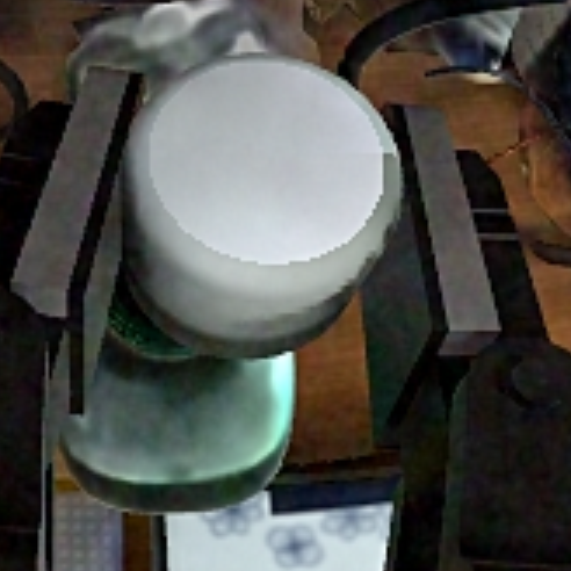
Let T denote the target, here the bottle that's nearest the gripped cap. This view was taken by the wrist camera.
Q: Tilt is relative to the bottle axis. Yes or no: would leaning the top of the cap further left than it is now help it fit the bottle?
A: yes
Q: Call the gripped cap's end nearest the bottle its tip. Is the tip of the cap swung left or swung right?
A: It's swung left.
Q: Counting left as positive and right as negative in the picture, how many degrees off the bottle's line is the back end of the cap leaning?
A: -1.8°
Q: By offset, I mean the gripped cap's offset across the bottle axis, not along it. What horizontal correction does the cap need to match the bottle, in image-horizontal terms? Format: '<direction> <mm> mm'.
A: left 9.0 mm
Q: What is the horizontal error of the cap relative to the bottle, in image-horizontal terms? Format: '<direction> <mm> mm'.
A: right 9.0 mm
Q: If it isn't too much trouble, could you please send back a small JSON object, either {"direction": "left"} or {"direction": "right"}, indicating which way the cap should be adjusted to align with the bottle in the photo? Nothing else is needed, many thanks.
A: {"direction": "left"}
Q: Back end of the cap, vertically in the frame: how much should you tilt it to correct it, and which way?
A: 10.4°, down
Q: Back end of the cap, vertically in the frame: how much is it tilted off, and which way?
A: 10.4°, up
